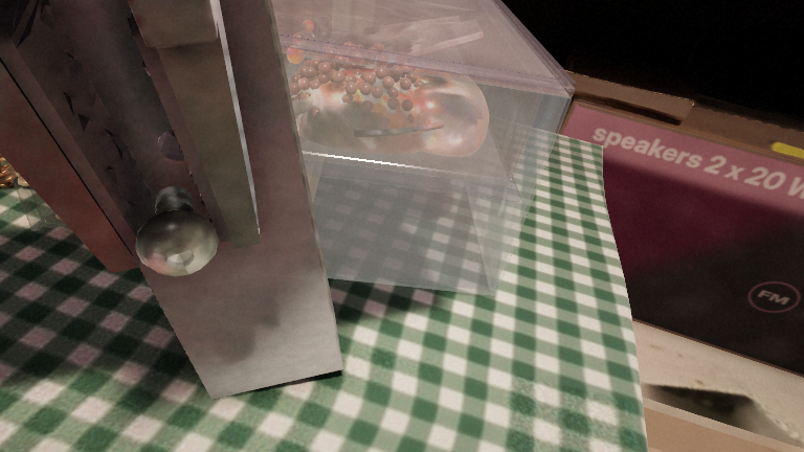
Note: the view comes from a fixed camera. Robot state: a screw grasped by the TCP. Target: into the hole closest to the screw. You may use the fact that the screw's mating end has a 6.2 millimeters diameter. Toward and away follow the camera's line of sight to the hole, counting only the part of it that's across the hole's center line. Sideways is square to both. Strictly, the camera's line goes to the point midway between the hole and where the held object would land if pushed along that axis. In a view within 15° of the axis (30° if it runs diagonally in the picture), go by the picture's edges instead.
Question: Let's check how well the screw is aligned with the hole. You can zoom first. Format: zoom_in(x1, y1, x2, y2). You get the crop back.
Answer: zoom_in(50, 100, 250, 300)
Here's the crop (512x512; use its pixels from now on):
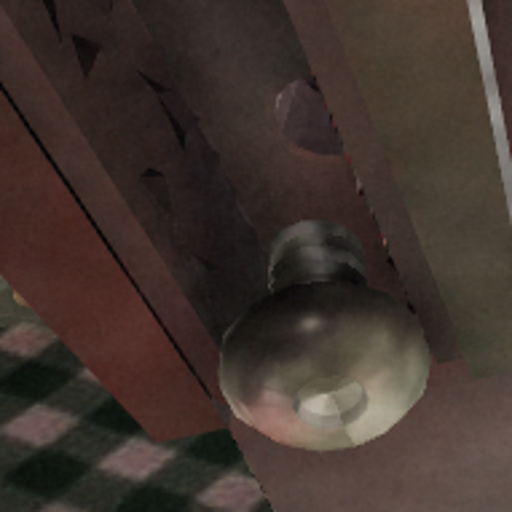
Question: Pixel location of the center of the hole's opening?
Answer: [323, 116]
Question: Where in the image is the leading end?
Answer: [317, 256]
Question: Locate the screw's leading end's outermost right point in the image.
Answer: [364, 263]
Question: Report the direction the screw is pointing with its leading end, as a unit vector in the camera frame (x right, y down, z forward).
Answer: [-0.40, -0.59, 0.70]
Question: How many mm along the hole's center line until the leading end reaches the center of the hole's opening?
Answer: 14.8 mm
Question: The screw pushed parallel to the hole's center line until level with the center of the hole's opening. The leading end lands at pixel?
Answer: [343, 151]
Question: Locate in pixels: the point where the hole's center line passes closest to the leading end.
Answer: [294, 219]
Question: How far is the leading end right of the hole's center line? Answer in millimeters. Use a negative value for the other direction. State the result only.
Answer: 1.9
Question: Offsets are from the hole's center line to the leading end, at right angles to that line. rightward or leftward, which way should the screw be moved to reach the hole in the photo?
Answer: leftward
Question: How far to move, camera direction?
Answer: 2.6 mm toward the camera.
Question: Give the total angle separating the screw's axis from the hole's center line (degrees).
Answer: 10
